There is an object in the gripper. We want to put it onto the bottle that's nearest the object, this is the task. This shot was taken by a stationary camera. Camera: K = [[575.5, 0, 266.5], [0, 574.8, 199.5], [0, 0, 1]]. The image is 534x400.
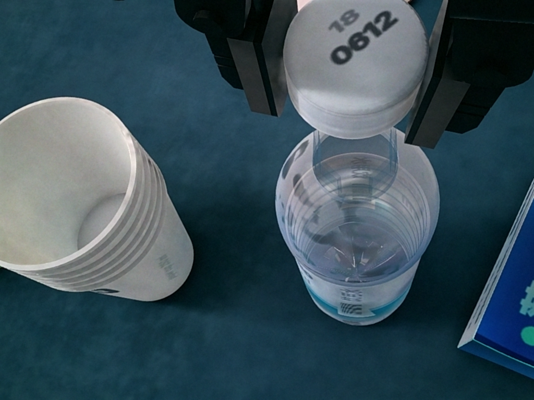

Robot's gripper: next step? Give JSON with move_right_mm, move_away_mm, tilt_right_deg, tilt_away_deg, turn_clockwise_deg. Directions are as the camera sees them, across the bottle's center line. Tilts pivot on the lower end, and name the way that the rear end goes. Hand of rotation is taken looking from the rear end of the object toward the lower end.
{"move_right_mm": 0.1, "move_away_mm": -0.3, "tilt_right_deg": -3, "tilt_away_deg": 7, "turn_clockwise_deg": 0}
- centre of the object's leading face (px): (352, 80)
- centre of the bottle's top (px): (354, 141)
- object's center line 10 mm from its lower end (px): (354, 59)
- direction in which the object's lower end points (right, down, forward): [0.10, 0.25, 0.96]
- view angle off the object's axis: 26 deg
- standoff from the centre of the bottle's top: 30.8 mm
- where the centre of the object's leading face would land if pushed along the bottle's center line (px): (353, 140)
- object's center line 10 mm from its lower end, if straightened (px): (351, 54)
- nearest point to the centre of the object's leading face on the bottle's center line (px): (353, 81)
